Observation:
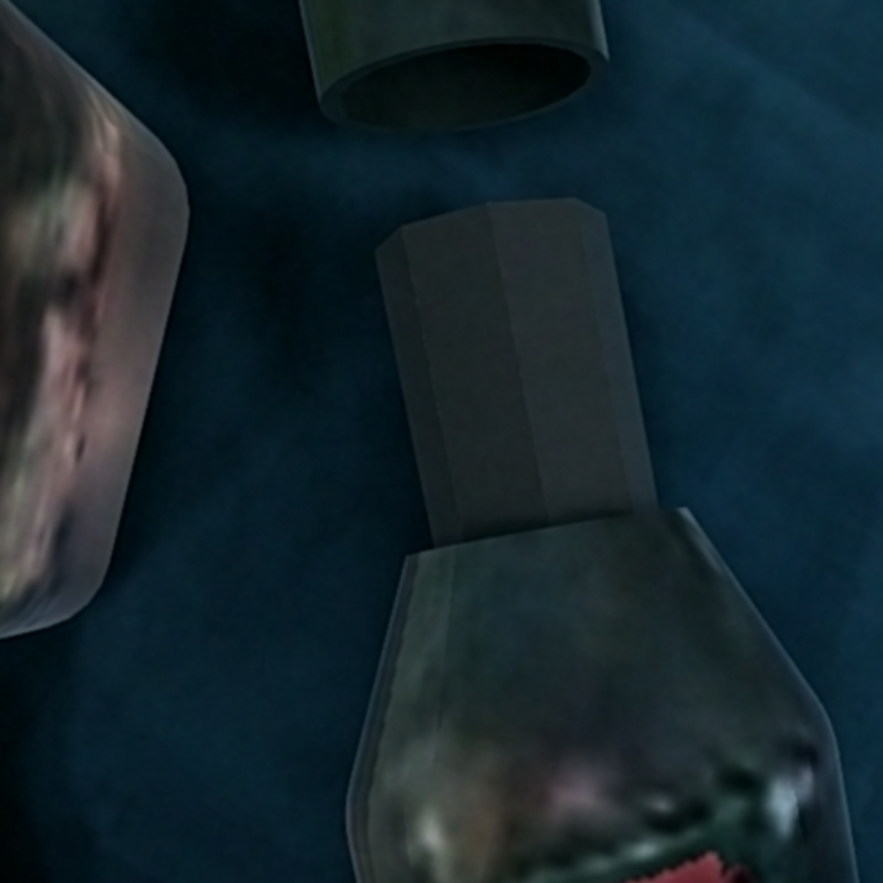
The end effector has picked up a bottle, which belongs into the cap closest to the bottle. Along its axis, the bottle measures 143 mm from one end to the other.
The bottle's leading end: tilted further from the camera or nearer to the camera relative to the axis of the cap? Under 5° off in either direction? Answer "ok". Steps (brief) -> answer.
If it were straight, the bottle would be seen about 79° from end-on
It's seen about 78° from end-on
Its rear end leans 79 - 78 = 1° nearer to the camera, so its leading end points further from the camera
Answer: ok
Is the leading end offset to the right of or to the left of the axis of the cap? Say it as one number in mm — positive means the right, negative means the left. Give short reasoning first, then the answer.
Leading end at (490, 231), cap at (466, 89)
Gap along the axis ≈ 12.5 mm
Pushed straight in, it lands at (466, 94)
Its miss has a component of 1.1 px to the left
Scale that way ≈ 10.63 px/mm
Offset = 1.1 / 10.63 = 0.1 mm
Answer: -0.1
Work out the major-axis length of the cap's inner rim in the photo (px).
254
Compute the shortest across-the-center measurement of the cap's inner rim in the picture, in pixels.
78
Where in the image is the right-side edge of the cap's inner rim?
(592, 70)
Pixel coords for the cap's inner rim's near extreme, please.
(458, 47)
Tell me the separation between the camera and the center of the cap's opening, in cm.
15.7 cm
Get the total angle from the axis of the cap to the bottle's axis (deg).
1
